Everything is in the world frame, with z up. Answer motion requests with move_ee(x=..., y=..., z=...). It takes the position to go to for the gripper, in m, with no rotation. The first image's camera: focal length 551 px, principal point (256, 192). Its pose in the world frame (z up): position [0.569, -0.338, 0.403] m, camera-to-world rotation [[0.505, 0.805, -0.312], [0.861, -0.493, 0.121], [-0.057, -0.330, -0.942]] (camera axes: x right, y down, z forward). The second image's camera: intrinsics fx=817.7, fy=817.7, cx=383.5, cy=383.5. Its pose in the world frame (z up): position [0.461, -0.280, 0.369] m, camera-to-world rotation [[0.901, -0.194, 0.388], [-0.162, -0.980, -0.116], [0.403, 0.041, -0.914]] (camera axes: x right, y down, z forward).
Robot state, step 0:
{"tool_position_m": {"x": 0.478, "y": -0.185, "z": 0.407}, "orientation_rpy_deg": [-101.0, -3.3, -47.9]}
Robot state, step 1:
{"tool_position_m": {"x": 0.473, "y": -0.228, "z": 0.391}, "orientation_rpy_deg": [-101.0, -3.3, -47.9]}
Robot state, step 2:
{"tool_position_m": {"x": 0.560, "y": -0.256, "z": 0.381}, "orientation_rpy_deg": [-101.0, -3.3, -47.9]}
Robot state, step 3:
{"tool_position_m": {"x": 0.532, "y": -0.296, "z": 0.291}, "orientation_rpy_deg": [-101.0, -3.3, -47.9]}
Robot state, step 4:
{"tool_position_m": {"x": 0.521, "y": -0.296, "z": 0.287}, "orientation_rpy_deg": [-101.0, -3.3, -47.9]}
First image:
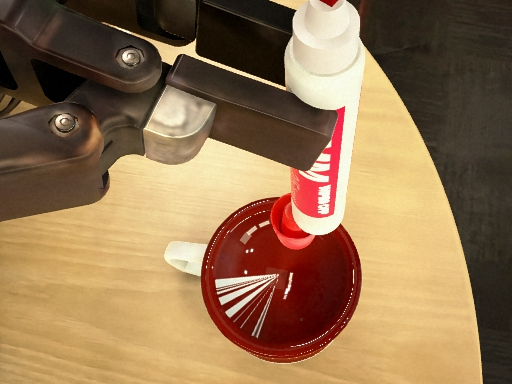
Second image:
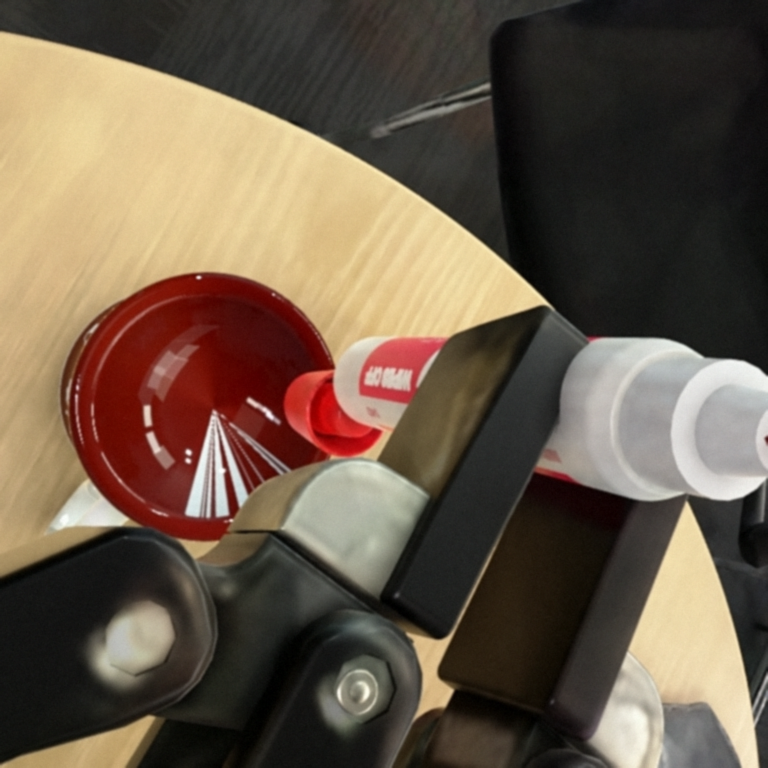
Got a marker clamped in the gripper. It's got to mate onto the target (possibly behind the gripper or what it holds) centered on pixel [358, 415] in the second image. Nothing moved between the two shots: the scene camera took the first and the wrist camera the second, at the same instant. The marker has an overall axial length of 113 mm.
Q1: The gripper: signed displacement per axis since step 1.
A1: {"x": 0.048, "y": -0.068, "z": -0.104}
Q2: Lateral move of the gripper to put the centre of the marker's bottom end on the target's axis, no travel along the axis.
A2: move_ee(x=0.517, y=-0.302, z=0.287)
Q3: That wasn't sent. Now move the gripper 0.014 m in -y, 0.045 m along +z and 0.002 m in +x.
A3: move_ee(x=0.523, y=-0.310, z=0.332)
